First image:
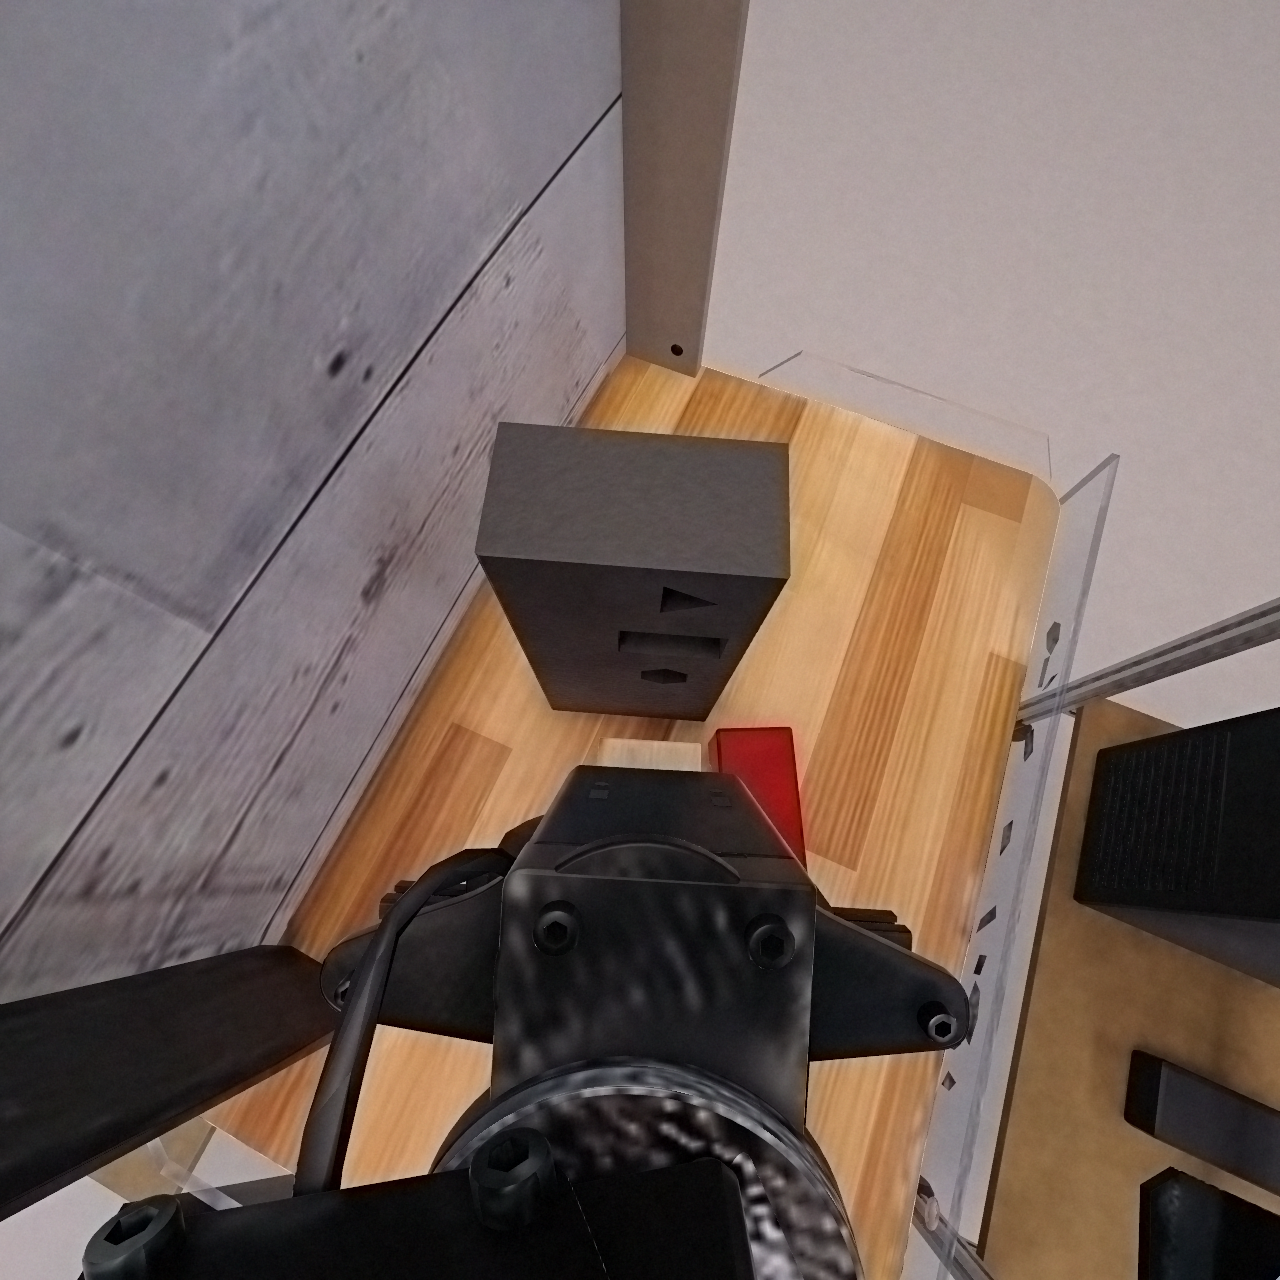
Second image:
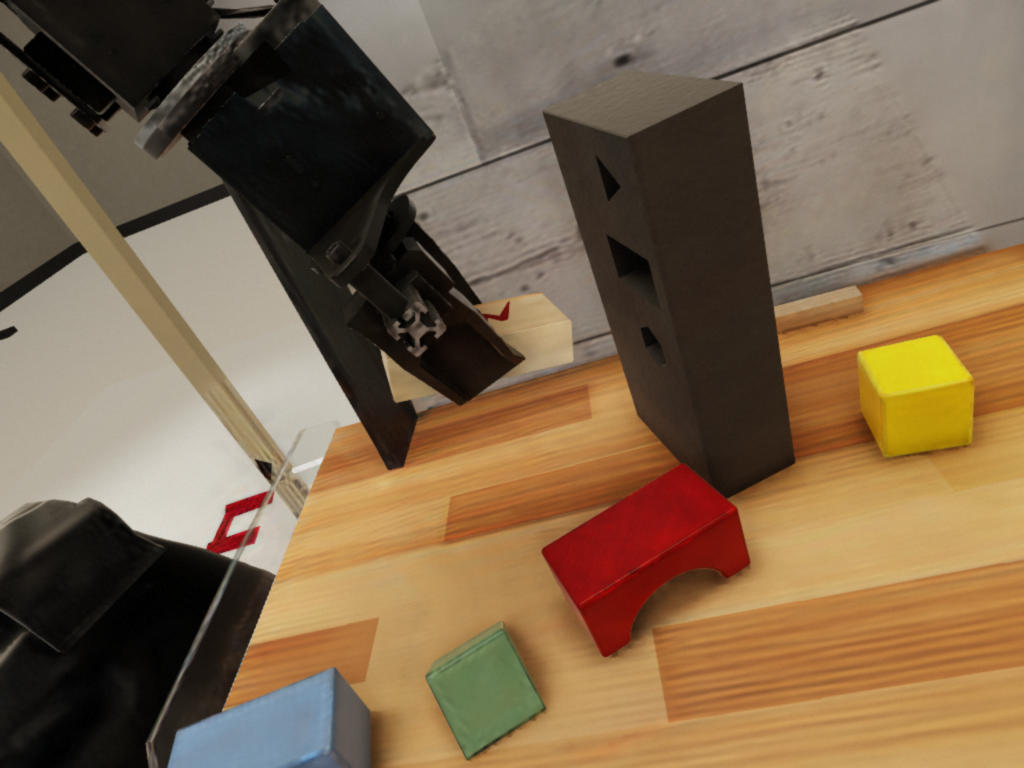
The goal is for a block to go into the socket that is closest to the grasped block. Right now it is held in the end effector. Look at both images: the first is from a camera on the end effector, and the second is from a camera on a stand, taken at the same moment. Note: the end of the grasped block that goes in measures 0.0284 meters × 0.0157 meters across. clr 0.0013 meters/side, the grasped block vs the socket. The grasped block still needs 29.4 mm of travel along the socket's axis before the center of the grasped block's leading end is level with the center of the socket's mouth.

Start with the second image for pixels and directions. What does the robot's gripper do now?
Swing the block's back end 14.3° down in the image and 8.4° away from the camera, pivoting on its leading end. Move the block 5 mm up in the image and 8 mm toward the camera. Then push it straight in.
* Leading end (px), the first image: (649, 750)
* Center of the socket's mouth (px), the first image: (671, 645)
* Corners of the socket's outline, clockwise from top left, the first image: (617, 630), (729, 638), (719, 659), (618, 651)
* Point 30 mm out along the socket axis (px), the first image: (665, 748)
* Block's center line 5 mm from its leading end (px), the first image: (648, 766)
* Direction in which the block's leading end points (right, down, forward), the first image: [0.06, -0.80, 0.60]
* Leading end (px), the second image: (557, 325)
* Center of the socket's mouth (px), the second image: (632, 270)
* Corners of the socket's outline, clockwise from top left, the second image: (606, 234), (648, 260), (660, 310), (619, 279)
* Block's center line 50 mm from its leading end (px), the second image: (414, 353)
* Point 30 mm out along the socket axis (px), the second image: (552, 309)
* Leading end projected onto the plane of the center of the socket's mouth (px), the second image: (633, 288)
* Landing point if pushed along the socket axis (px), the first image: (655, 653)
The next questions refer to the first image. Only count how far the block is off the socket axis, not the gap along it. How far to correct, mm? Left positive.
-4 mm
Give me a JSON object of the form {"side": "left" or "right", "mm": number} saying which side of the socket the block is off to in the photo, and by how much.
{"side": "left", "mm": 4}
